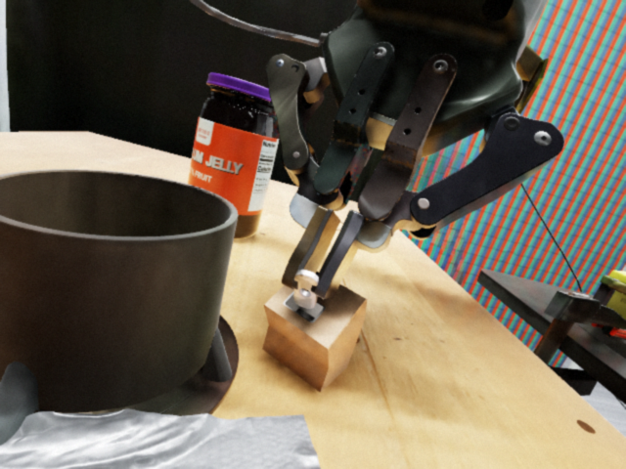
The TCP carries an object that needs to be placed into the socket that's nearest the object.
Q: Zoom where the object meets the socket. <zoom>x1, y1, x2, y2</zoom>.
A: <zoom>250, 230, 350, 330</zoom>
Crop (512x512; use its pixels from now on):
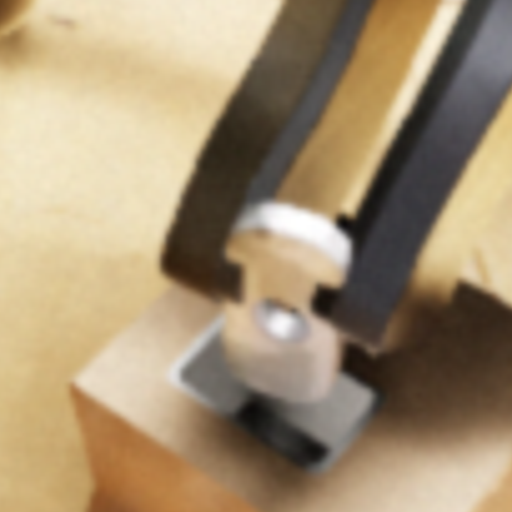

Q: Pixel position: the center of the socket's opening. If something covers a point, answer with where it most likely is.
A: [275, 386]

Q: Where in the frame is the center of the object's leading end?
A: [279, 383]

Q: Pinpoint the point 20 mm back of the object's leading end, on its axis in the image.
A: [290, 250]

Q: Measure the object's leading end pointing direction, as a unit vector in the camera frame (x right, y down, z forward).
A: [-0.06, 0.69, 0.72]

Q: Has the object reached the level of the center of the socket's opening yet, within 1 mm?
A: yes

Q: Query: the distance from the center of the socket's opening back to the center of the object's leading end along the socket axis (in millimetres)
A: 1 mm

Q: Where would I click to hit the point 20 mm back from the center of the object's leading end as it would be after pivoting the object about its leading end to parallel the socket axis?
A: [264, 240]

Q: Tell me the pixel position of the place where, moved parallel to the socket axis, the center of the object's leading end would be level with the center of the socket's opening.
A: [280, 387]

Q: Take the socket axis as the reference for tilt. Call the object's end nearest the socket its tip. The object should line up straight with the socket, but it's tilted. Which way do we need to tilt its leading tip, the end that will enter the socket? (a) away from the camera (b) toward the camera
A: b

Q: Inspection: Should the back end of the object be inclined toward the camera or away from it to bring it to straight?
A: The back end should be inclined 3.4° away from the camera.

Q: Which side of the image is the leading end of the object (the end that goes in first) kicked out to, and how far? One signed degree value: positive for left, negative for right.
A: 5.5°

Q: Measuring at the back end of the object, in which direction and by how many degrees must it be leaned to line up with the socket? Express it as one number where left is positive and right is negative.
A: +5.5°

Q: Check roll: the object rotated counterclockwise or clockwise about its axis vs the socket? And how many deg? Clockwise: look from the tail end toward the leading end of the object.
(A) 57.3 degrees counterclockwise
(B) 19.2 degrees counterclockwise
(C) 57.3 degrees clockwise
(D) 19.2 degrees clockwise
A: B

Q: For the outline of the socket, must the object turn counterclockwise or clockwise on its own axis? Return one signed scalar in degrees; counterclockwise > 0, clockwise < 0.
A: -19.2

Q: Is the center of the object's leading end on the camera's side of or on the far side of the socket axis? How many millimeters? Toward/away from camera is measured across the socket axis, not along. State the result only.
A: 0 mm
